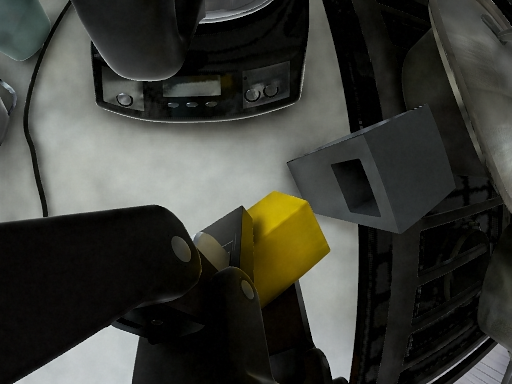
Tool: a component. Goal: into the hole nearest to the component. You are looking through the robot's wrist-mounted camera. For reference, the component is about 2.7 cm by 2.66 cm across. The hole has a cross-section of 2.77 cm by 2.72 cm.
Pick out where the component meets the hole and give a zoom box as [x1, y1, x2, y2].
[210, 100, 410, 300]
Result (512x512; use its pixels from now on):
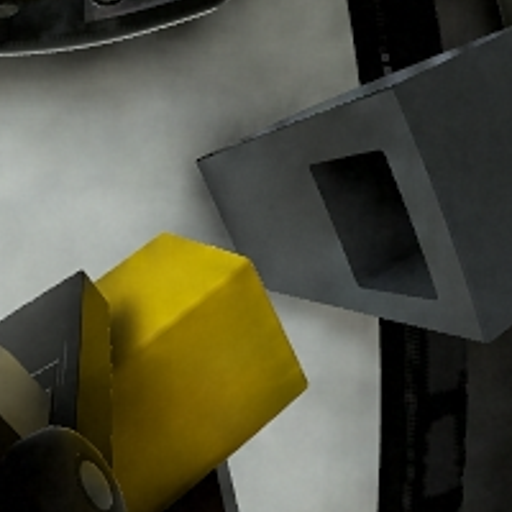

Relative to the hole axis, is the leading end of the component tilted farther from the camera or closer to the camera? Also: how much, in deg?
Farther, 5°

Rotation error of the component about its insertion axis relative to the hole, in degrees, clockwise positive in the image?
+14

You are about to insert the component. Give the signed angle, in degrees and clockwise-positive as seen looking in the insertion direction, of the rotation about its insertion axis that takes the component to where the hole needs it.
-14°

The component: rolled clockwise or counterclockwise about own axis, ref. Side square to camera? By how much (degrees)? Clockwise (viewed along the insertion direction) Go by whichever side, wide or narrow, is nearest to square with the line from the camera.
Clockwise, 32°

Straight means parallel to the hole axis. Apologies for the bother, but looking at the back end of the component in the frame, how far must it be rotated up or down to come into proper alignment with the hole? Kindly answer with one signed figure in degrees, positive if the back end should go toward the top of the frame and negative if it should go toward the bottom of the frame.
+11°

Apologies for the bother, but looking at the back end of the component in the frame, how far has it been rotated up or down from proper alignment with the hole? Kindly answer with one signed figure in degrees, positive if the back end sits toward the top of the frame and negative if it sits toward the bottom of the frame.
-11°
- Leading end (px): [236, 304]
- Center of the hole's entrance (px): [369, 227]
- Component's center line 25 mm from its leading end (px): [118, 397]
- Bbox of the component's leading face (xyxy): [163, 228, 313, 387]
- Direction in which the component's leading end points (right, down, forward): [0.79, -0.57, 0.25]
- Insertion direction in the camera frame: [0.89, -0.43, 0.13]
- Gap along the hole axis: 29.1 mm
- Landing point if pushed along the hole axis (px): [371, 229]
